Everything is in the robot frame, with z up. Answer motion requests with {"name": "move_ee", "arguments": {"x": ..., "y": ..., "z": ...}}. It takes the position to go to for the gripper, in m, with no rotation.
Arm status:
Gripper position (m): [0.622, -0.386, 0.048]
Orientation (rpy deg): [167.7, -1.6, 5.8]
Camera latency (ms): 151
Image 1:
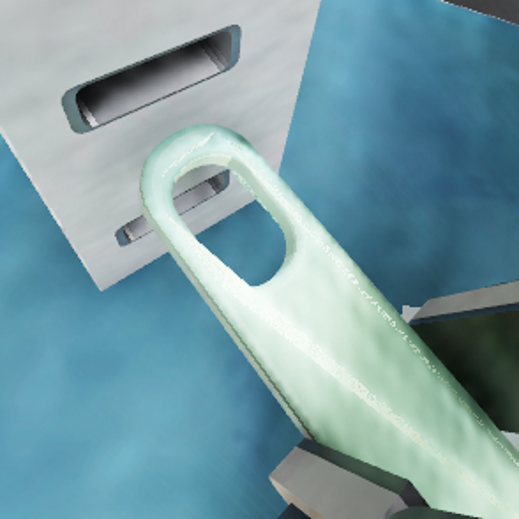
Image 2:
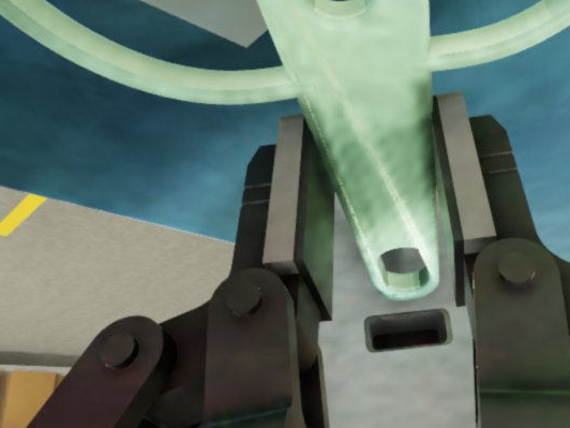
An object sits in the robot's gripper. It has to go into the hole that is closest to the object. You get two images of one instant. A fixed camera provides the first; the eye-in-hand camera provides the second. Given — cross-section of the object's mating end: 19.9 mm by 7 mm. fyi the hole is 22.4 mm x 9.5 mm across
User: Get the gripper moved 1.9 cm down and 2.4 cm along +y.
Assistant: {"name": "move_ee", "arguments": {"x": 0.622, "y": -0.362, "z": 0.029}}
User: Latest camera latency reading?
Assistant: 151 ms
